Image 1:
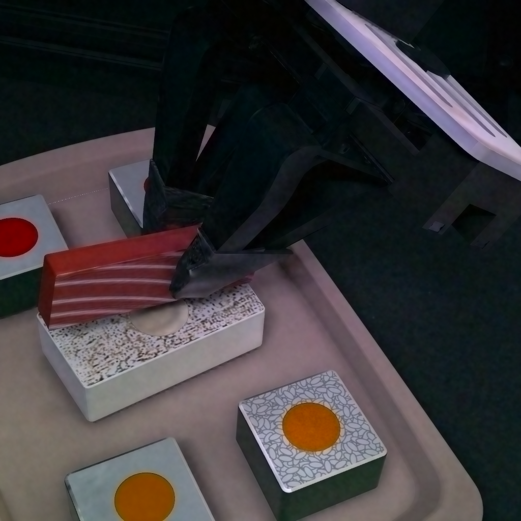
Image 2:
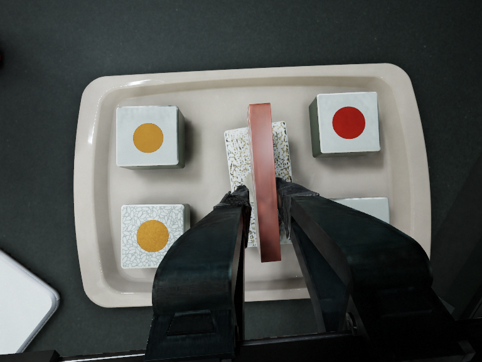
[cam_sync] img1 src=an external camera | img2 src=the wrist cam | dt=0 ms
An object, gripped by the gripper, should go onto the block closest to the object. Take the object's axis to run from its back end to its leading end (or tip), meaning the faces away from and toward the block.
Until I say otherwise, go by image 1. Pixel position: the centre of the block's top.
(154, 311)

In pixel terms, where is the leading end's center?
(149, 296)

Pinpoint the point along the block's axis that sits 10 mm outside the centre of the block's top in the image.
(153, 292)

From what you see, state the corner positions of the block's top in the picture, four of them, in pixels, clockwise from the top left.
(35, 310), (218, 242), (270, 312), (79, 390)

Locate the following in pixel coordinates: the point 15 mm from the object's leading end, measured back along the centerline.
(156, 264)

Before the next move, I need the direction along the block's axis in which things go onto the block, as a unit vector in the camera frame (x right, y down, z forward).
[-0.06, 0.68, 0.73]

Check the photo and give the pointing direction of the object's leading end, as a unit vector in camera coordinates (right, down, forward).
[-0.22, 0.73, 0.65]

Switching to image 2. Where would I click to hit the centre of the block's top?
(261, 184)

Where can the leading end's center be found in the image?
(260, 179)

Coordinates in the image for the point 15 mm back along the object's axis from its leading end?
(263, 183)

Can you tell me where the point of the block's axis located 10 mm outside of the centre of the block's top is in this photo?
(263, 183)

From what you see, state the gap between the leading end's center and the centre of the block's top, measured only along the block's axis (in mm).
10.3 mm

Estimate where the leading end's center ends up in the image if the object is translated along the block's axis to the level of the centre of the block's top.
(258, 180)

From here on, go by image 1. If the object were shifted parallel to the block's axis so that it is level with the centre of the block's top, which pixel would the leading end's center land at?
(150, 316)

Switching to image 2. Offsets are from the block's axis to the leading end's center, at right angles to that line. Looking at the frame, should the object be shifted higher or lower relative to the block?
Lower

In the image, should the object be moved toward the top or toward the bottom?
Bottom

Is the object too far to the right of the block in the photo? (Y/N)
N

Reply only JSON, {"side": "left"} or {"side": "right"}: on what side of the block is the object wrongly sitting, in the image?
{"side": "left"}

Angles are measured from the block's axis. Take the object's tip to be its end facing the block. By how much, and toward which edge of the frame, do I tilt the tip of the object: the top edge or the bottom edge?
11° toward the bottom edge

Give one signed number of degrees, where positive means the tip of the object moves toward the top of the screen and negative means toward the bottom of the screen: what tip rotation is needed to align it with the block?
-11

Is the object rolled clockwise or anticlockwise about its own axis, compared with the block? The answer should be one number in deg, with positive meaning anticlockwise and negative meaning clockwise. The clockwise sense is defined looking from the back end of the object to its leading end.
-1

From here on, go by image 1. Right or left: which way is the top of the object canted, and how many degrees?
Right, 10 degrees

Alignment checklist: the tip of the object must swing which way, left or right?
right
